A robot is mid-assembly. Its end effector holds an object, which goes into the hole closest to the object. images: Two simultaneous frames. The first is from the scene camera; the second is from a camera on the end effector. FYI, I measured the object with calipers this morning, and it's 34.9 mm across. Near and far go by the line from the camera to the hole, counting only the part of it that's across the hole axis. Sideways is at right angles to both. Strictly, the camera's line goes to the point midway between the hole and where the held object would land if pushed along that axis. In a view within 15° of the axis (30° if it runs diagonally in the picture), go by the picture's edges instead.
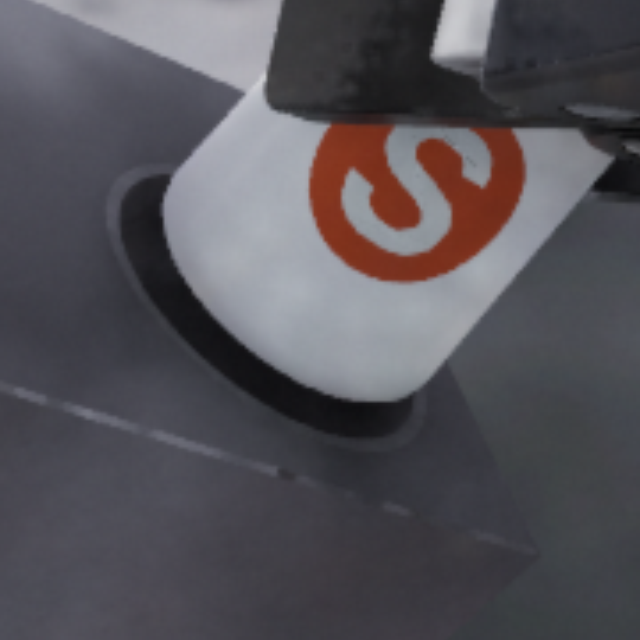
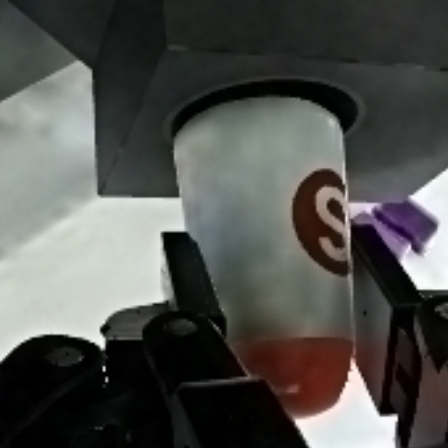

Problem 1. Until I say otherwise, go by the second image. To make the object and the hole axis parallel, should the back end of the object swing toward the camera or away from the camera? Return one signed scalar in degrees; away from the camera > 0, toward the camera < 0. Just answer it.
-1
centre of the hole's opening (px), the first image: [269, 300]
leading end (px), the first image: [282, 296]
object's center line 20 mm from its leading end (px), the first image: [398, 162]
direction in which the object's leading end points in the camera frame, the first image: [-0.50, 0.67, 0.55]
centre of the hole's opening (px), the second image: [264, 123]
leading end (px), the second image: [256, 127]
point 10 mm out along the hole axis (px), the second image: [270, 168]
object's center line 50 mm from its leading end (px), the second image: [280, 370]
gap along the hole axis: 0.6 mm
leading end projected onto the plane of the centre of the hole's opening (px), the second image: [256, 125]
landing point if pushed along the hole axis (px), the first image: [279, 299]
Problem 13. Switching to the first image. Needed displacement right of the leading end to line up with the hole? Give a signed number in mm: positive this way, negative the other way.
-0.8
